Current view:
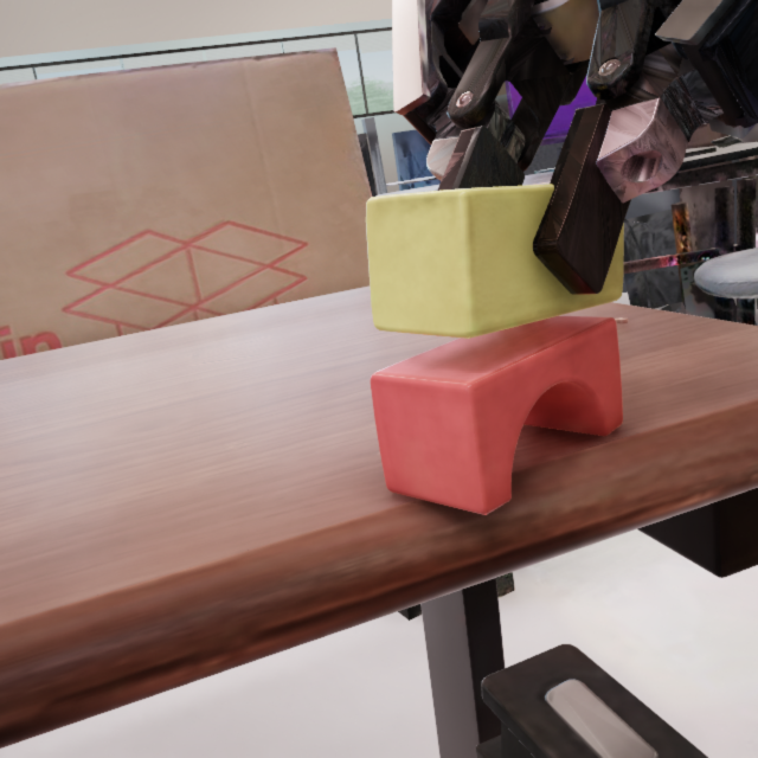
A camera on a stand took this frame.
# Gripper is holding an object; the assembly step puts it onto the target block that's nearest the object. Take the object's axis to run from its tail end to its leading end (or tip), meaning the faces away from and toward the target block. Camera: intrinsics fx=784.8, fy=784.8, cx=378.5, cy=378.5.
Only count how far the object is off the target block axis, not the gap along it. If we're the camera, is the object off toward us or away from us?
away from us
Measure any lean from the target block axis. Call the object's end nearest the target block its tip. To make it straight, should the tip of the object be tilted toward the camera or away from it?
The tip should be tilted 3° away from the camera.
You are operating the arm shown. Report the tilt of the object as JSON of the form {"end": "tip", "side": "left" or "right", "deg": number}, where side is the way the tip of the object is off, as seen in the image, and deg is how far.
{"end": "tip", "side": "left", "deg": 4}
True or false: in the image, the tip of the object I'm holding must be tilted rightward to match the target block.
True
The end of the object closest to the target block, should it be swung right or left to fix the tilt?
It should be swung right.
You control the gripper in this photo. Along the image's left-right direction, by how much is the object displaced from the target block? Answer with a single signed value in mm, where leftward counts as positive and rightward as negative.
-2 mm
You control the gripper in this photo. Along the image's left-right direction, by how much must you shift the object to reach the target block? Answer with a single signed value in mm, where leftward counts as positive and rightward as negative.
+2 mm
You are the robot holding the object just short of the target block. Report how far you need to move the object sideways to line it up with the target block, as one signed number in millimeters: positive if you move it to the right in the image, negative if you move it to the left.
-2 mm
